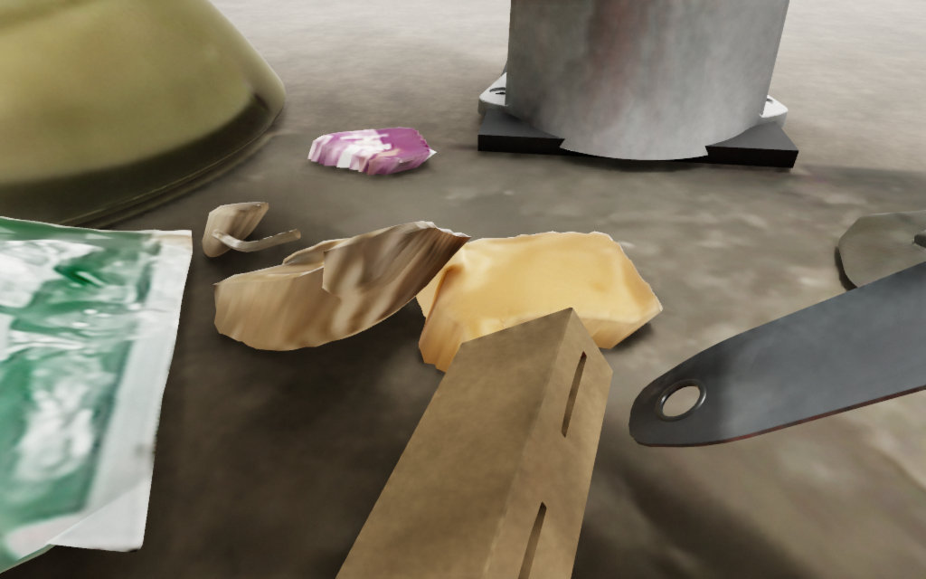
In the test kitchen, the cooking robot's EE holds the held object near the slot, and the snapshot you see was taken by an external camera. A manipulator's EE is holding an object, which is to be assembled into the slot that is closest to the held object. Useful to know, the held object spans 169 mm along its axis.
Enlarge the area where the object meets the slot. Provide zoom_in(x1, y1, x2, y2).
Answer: zoom_in(396, 49, 926, 579)
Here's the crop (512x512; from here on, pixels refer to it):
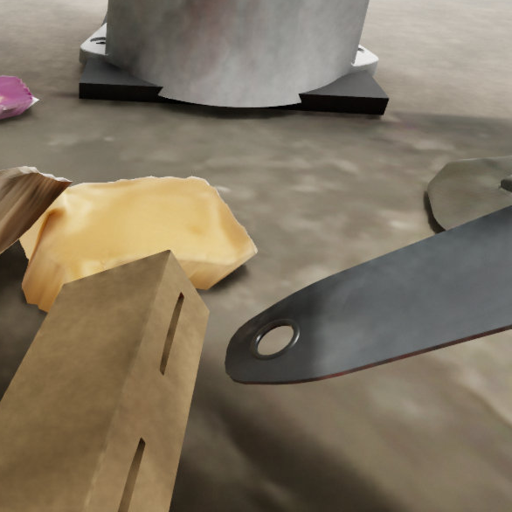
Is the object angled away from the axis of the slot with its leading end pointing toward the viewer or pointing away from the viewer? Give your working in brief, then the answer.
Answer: If it were straight, the object would be seen about 68° from end-on
It's seen about 63° from end-on
Its tail end leans 68 - 63 = 5° toward the viewer, so its leading end points away from the viewer
So: away
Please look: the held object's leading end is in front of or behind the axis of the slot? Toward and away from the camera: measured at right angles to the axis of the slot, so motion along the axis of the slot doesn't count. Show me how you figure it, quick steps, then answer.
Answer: Leading end at (226, 357), slot at (172, 329)
Gap along the axis ≈ 5.3 mm
Pushed straight in, it lands at (203, 361)
Its miss has a component of 21.9 px away from the viewer
Scale that way ≈ 2.15 px/mm
Offset = 21.9 / 2.15 = 10.2 mm
So: behind
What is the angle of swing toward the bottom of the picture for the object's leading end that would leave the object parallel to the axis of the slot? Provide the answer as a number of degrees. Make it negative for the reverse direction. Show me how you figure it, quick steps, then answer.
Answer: Leading end at (226, 357)
30 mm back along its center line: (376, 306)
If it were straight, that would be at (387, 326)
The difference has a component of 21.9 px toward the top of the picture
At about 6.03 px/mm, that's 21.9 / 6.03 = 3.6 mm
Its tail end leans asin(3.6 / 30) = 7° that way, so its leading end points toward the bottom of the picture
So: -7
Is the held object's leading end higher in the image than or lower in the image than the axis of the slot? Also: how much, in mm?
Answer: 7.5 mm lower
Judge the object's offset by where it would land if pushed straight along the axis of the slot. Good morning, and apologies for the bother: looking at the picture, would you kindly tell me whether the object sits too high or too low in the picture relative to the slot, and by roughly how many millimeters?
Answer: Too low, by 7.5 mm
